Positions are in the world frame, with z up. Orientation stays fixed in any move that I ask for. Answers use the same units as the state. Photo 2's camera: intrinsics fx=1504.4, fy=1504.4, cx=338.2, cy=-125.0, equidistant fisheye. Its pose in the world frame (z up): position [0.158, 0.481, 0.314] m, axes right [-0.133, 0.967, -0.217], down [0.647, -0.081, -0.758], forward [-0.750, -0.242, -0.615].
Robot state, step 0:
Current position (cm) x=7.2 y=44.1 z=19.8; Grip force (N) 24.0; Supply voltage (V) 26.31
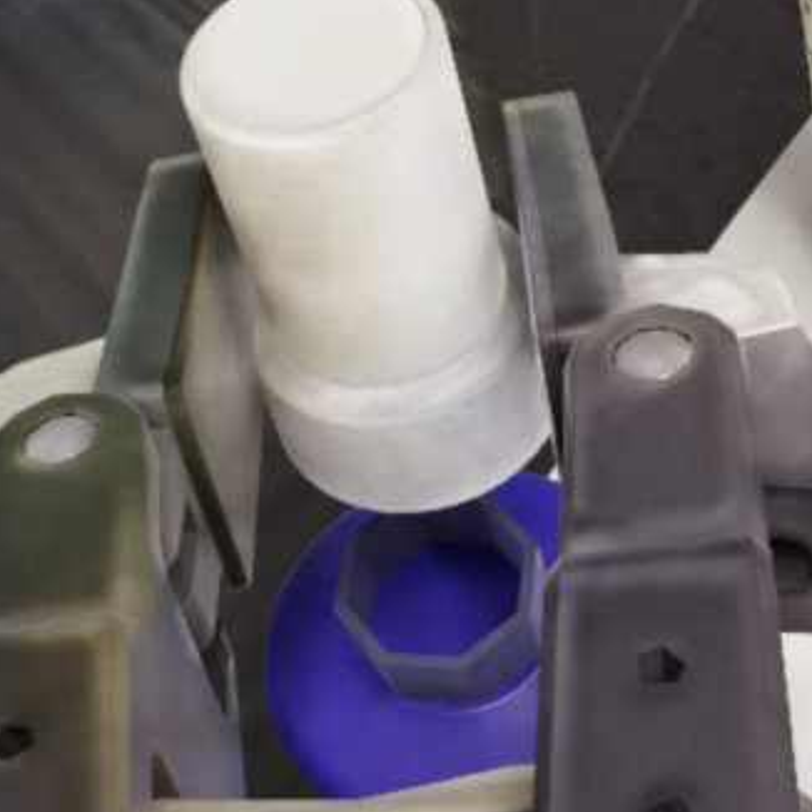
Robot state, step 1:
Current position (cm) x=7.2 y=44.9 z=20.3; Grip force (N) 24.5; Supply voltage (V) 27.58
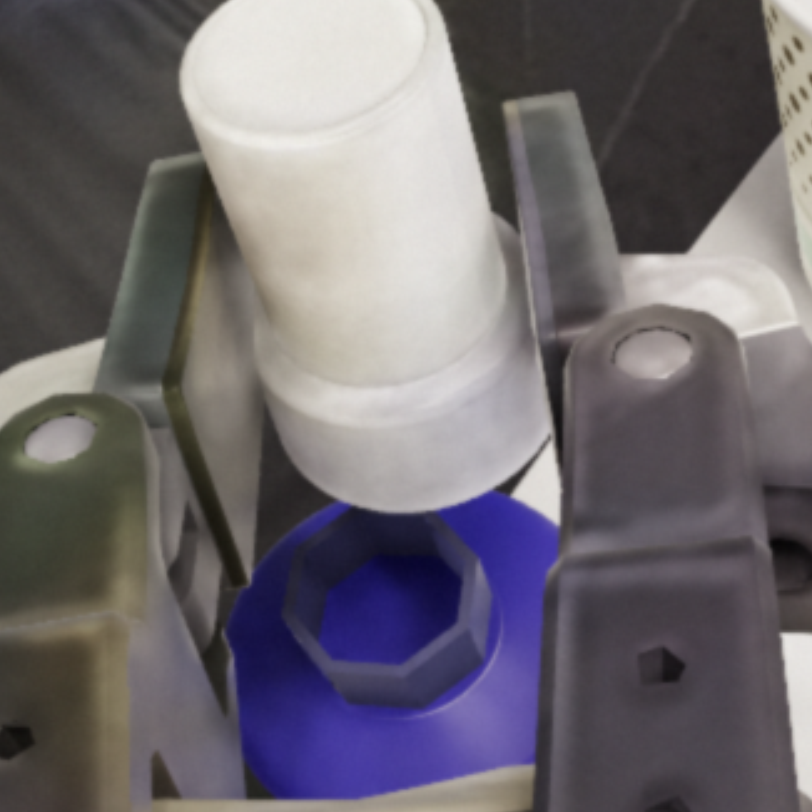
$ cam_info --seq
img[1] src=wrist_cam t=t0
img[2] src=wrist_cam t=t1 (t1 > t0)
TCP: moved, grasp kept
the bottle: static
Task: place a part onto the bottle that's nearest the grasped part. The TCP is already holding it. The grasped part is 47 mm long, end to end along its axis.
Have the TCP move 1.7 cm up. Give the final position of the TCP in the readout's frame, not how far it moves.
x=7.2 y=44.9 z=22.0
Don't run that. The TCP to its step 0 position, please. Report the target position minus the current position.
x=0.0 y=-0.8 z=-0.5
